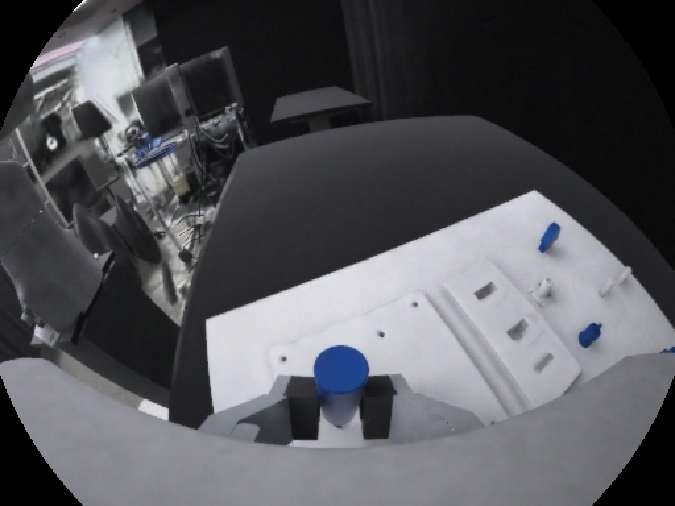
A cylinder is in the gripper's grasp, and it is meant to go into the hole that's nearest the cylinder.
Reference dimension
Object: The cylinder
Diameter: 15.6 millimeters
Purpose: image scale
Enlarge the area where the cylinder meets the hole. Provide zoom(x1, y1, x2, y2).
zoom(250, 340, 390, 480)
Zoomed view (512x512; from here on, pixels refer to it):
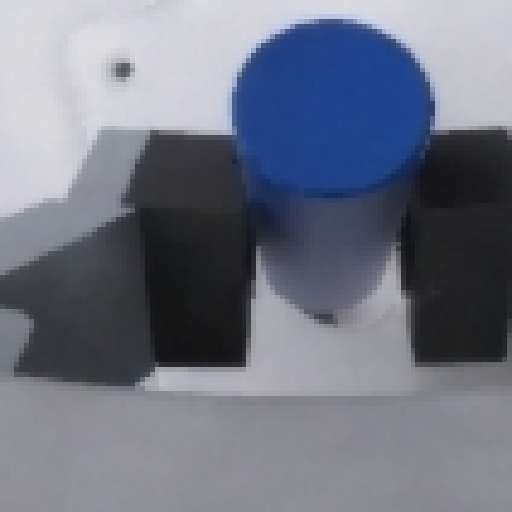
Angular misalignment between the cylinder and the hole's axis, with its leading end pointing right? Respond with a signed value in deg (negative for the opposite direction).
-9
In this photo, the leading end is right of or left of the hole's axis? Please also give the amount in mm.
0.0 mm
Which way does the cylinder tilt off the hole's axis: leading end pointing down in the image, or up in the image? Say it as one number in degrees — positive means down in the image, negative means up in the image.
5
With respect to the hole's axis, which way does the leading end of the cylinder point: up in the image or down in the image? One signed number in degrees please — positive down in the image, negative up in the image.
5
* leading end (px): [324, 254]
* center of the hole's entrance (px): [345, 273]
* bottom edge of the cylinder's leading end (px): [324, 313]
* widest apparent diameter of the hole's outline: 115 px
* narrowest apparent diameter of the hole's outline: 106 px
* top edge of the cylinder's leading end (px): [324, 197]
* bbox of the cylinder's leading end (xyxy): [260, 197, 387, 313]
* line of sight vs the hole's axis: 10°
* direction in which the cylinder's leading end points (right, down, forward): [-0.01, 0.77, 0.64]
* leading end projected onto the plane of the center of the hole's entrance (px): [345, 276]
